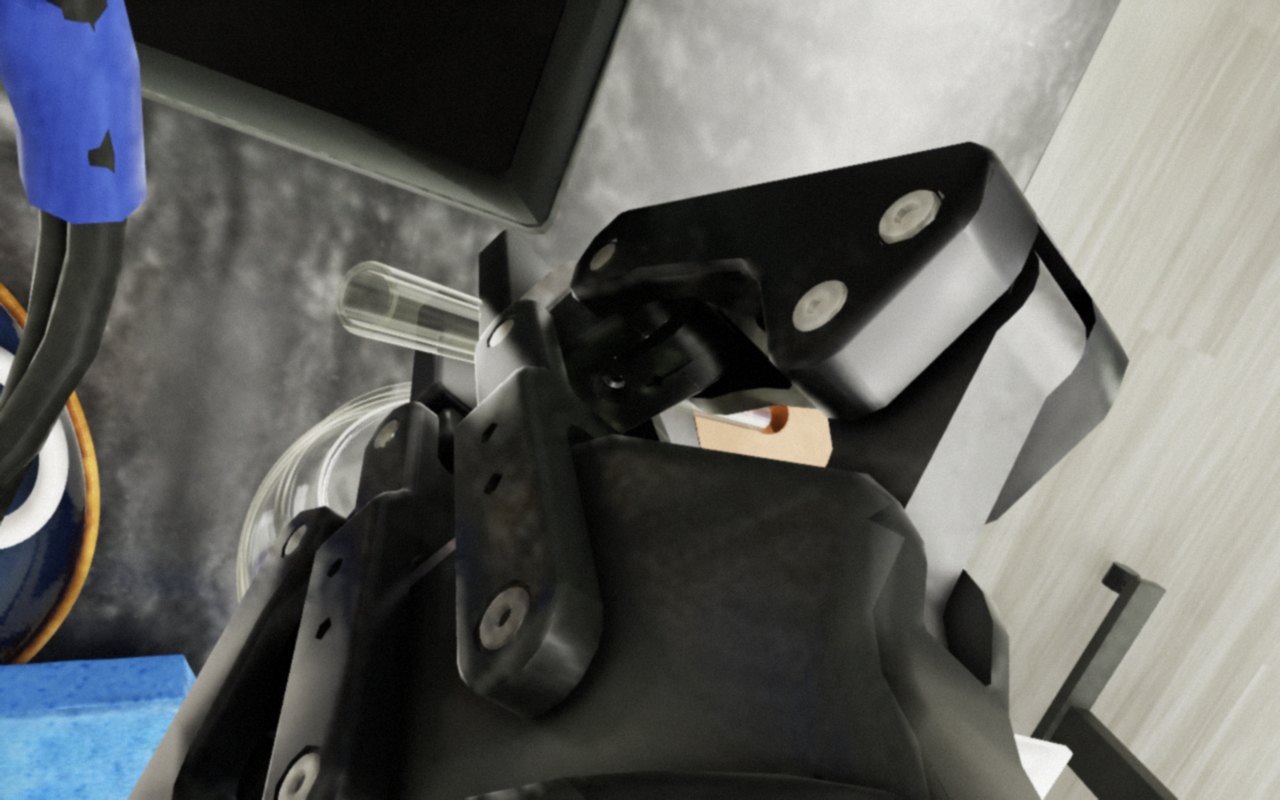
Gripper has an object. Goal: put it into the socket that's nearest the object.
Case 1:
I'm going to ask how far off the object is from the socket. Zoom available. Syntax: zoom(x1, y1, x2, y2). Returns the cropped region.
zoom(700, 370, 800, 470)
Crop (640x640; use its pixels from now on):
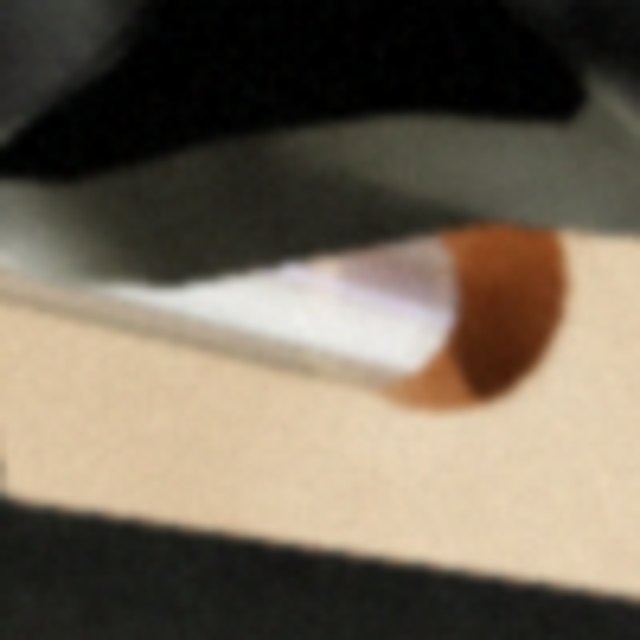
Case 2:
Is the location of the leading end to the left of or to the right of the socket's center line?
Left
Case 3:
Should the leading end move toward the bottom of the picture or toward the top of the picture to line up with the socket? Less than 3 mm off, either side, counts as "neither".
neither
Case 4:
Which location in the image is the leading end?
(366, 293)
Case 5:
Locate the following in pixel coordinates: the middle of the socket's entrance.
(439, 283)
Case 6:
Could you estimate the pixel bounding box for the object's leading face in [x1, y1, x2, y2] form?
[274, 199, 459, 388]
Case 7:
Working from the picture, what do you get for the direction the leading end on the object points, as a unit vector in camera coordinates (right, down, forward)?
[0.37, 0.09, 0.93]
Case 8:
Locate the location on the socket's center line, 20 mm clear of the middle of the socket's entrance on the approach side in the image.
(345, 256)
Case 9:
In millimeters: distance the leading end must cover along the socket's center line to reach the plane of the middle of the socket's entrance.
Hard to tell when looking along the axis: roughly 0 to 6 mm. A look from the side would settle it.
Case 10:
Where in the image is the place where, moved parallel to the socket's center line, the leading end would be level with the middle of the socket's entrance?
(373, 295)
